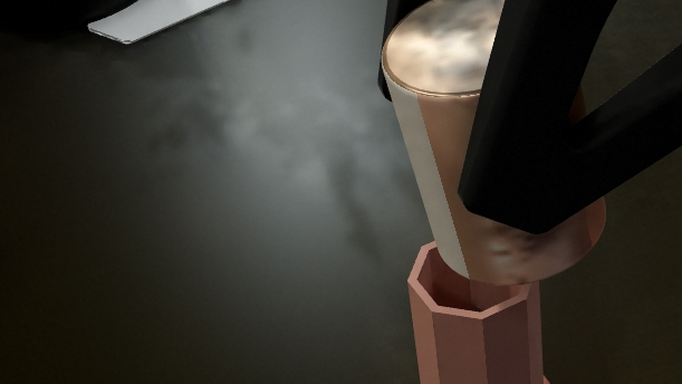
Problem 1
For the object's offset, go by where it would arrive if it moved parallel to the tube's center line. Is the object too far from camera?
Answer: No

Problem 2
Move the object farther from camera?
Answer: Yes

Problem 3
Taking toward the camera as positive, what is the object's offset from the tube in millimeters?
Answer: 4 mm

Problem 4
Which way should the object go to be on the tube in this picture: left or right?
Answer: left

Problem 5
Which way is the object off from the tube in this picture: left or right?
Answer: right

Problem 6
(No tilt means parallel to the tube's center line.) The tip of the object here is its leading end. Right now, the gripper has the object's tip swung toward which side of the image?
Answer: Right

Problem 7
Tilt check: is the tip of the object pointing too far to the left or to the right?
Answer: right

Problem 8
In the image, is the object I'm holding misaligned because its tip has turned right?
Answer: Yes
